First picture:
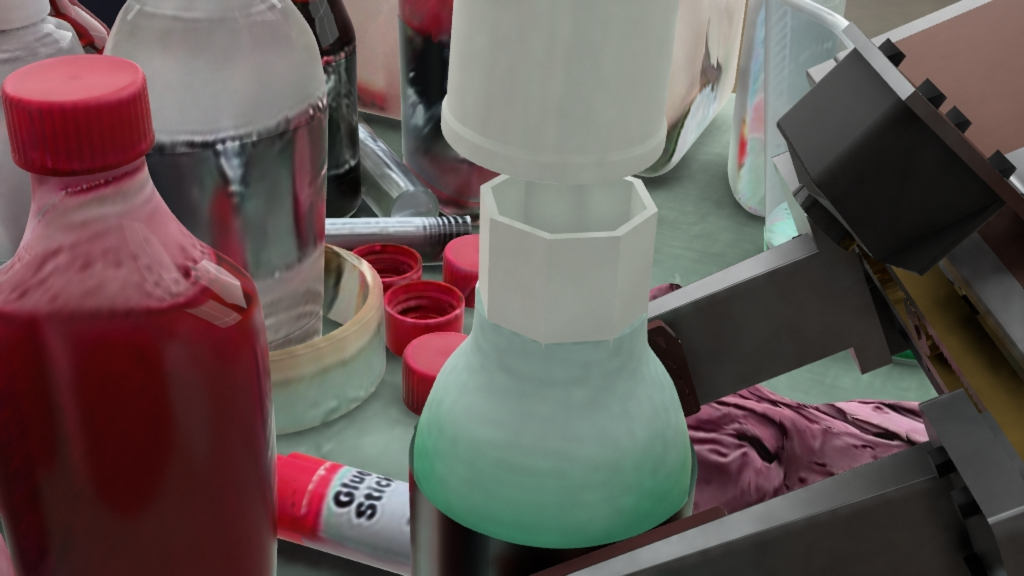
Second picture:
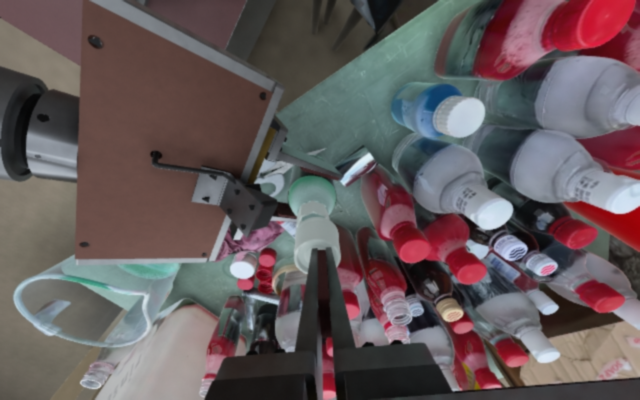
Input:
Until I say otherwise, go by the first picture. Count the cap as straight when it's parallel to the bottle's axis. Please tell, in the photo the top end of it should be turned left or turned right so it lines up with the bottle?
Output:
left
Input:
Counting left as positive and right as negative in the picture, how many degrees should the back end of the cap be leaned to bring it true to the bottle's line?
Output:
3°
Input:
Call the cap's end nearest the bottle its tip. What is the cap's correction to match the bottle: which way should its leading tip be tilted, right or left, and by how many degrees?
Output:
Right, 3 degrees
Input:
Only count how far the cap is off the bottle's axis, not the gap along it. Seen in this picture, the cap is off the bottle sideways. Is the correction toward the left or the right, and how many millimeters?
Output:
Toward the right, 2.8 mm
